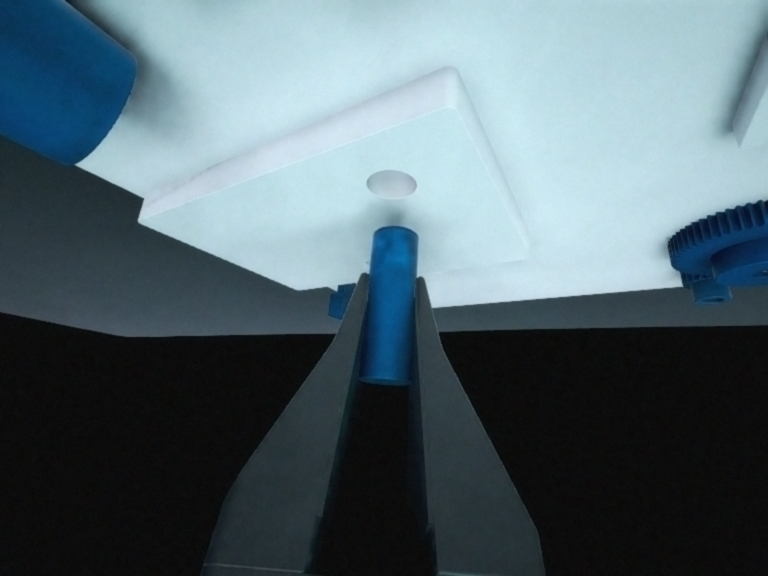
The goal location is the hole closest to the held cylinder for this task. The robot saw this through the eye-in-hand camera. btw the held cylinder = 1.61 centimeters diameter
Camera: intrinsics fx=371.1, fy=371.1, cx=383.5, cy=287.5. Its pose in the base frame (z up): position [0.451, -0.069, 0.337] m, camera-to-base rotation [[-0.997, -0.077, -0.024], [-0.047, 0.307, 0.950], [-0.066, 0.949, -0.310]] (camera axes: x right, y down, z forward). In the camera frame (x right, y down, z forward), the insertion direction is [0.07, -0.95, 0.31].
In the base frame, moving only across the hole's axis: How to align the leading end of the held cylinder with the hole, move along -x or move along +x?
+x
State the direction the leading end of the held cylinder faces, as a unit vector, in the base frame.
[-0.01, 0.05, -1.00]
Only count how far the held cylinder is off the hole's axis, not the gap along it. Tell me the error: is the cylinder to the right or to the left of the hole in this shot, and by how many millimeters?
To the right, 2.6 millimeters
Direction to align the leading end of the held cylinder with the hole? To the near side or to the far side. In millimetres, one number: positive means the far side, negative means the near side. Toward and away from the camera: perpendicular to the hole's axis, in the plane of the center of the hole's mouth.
-7.2
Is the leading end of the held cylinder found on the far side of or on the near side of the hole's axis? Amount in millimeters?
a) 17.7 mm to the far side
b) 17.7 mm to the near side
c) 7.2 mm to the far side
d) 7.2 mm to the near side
c
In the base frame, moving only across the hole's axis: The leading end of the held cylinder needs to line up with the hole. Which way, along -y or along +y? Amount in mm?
-y, 7.1 mm
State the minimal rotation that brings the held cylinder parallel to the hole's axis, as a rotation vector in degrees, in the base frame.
[-3, -1, 0]
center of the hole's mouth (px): (391, 185)
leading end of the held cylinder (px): (395, 236)
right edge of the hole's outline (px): (416, 187)
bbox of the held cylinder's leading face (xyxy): [373, 224, 418, 247]
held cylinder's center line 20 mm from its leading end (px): (391, 290)
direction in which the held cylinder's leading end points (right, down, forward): [0.08, -0.93, 0.35]
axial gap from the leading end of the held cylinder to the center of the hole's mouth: 15.6 mm
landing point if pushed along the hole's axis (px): (398, 197)
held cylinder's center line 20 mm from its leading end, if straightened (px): (392, 291)
